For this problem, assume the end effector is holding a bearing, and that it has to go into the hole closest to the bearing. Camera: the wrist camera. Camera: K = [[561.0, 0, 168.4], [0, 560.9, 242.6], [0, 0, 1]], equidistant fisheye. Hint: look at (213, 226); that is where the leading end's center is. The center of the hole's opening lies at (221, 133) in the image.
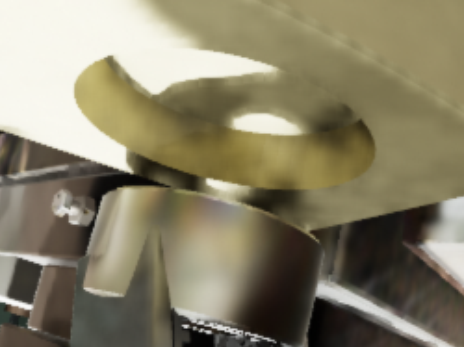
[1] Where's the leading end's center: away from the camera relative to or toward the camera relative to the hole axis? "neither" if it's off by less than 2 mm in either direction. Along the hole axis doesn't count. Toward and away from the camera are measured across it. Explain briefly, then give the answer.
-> Leading end at (213, 226), hole at (221, 133)
Gap along the axis ≈ 10.1 mm
Pushed straight in, it lands at (223, 183)
Its miss has a component of 48.4 px away from the camera
Scale that way ≈ 1.71 px/mm
Offset = 48.4 / 1.71 = 28.3 mm
=> Away
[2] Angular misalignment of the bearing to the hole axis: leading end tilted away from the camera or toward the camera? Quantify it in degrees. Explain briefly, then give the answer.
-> If it were straight, the bearing would be seen about 77° from end-on
It's seen about 77° from end-on
Its rear end leans 77 - 77 = 0°
=> 0°
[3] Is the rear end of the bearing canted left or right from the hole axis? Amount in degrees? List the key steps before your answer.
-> Leading end at (213, 226)
20 mm back along its center line: (190, 314)
If it were straight, that would be at (192, 314)
The difference has a component of 1.4 px left
At about 4.66 px/mm, that's 1.4 / 4.66 = 0.3 mm
Its rear end leans asin(0.3 / 20) = 1° that way, so its leading end points right
=> 1° left
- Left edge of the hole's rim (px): (75, 102)
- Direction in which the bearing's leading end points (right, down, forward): [0.25, -0.95, 0.18]
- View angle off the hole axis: 67°
